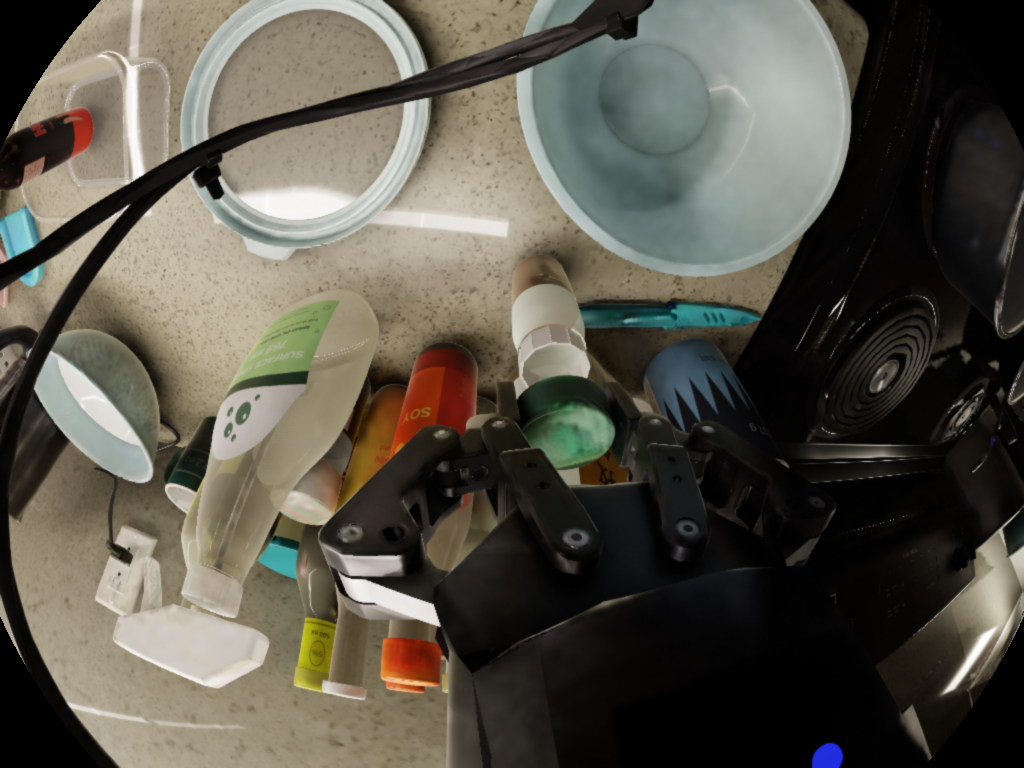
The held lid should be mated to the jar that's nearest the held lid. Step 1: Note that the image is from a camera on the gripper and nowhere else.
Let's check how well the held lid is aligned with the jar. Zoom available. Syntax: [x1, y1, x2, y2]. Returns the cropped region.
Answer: [440, 250, 650, 460]
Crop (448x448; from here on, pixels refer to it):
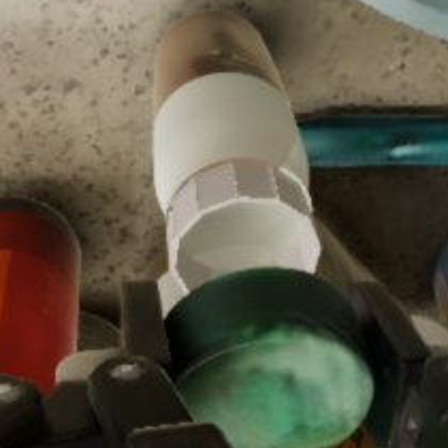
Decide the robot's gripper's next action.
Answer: Move the held lid 6.9 mm farther from the camera. Then guide it straight on.
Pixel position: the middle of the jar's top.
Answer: [245, 258]
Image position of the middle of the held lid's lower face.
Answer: [257, 343]
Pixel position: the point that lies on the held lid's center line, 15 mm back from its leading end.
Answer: [267, 401]
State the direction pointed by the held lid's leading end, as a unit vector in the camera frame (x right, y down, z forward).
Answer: [-0.04, -0.68, 0.73]
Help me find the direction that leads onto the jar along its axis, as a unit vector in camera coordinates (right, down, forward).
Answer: [-0.03, -0.67, 0.74]
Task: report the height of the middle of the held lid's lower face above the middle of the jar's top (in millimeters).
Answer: 34.2 mm
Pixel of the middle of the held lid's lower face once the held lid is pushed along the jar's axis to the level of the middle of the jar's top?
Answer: [239, 236]
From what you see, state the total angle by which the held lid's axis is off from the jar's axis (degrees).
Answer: 1 degree
